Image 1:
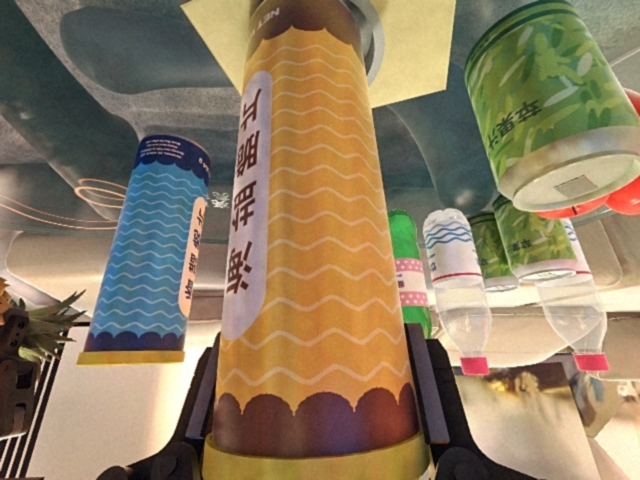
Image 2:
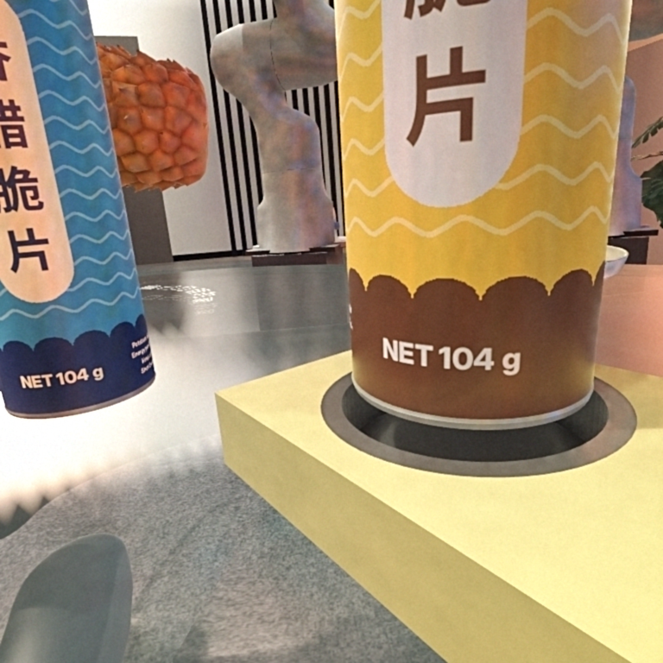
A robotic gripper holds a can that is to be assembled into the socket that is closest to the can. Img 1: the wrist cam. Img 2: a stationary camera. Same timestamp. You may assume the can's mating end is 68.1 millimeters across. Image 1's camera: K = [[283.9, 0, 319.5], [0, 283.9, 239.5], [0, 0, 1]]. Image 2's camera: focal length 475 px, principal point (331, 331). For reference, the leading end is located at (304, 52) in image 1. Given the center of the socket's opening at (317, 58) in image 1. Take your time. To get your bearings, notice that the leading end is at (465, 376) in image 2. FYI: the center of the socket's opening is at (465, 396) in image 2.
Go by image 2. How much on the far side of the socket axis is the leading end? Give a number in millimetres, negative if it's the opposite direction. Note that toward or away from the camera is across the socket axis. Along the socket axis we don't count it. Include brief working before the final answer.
Image 2: leading end at (465, 376), socket at (465, 396)
Image 1: leading end at (304, 52), socket at (317, 58)
Let g be the gap along the axis, d the offset away from image 2's camera, and s the offset to the right in image 2
s ≈ -0.1 mm
In image 2 it looks 5.7 mm out along the axis: 0.92 g + 0.39 d = 5.7
In image 1 it looks -7.5 mm across the axis (right is positive): -0.81 d + 0.59 s = -7.5
Solving: g = 2.3 mm, d = 9.2 mm
So: 9.2
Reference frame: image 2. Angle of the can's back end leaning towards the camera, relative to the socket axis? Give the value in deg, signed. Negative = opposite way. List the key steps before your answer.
If it were straight, the can would be seen about 69° from end-on
It's seen about 68° from end-on
Its back end leans 69 - 68 = 1° nearer to the camera, so its leading end points further from the camera
So: 1
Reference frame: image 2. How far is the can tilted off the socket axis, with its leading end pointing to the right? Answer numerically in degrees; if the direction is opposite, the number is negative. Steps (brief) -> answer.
Leading end at (465, 376)
50 mm back along its center line: (468, 205)
If it were straight, that would be at (465, 205)
The difference has a component of 3.5 px to the right
At about 3.83 px/mm, that's 3.5 / 3.83 = 0.9 mm
Its back end leans asin(0.9 / 50) = 1° that way, so its leading end points to the left
So: -1
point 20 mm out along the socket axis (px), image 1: (317, 81)
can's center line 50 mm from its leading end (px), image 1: (306, 115)
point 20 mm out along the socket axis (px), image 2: (465, 328)
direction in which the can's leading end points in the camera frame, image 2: [0.06, 0.96, 0.28]
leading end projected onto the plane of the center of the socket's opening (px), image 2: (465, 383)
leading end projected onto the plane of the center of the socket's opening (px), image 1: (304, 50)
